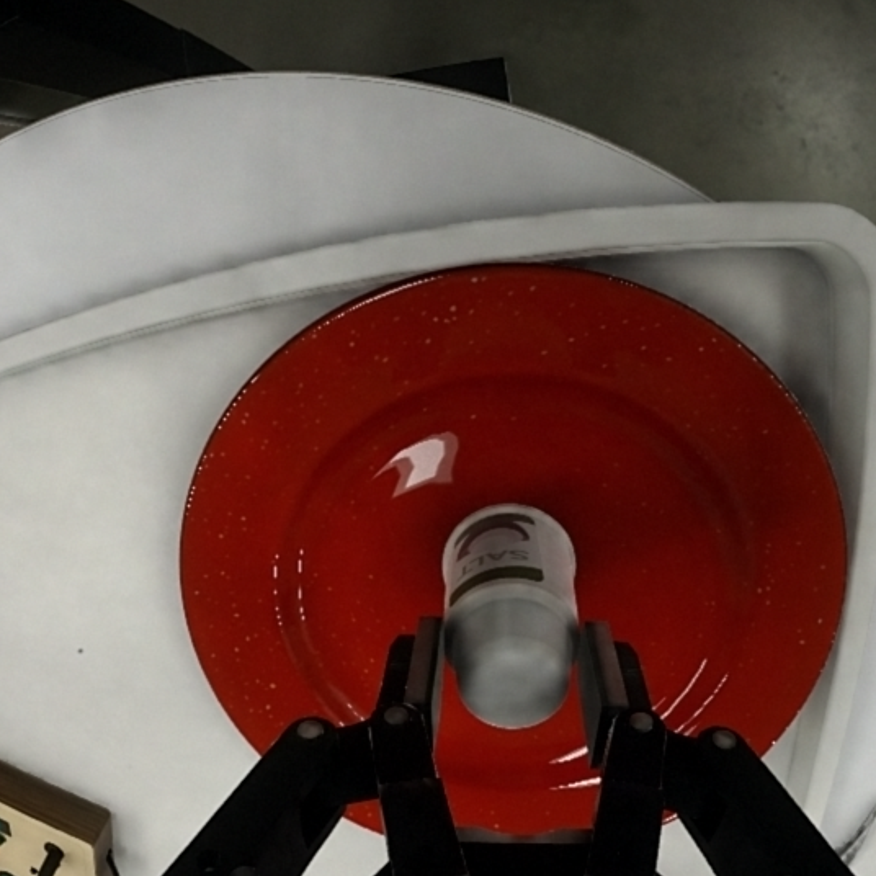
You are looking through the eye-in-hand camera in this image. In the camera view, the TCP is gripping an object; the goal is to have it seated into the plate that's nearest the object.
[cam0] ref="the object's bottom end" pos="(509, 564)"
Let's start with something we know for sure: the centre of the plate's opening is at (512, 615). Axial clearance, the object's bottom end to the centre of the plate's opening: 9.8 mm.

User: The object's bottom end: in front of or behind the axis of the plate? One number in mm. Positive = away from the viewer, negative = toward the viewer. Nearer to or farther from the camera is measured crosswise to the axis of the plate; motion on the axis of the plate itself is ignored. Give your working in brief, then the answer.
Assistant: Leading end at (509, 564), plate at (512, 615)
Gap along the axis ≈ 9.8 mm
Pushed straight in, it lands at (508, 551)
Its miss has a component of 63.1 px toward the viewer
Scale that way ≈ 2.42 px/mm
Offset = 63.1 / 2.42 = 26.1 mm
Answer: -26.1

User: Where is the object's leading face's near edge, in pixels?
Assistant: (507, 502)

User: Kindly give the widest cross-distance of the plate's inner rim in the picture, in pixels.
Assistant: 530

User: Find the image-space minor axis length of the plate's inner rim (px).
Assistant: 458

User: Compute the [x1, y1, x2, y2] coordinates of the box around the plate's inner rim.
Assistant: [245, 342, 776, 801]

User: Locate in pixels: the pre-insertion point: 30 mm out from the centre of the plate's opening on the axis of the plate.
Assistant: (513, 661)

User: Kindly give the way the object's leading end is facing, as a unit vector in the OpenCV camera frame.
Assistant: [0.02, -0.46, 0.89]

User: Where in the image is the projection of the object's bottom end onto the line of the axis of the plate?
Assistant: (512, 629)

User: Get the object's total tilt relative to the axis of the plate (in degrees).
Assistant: 1
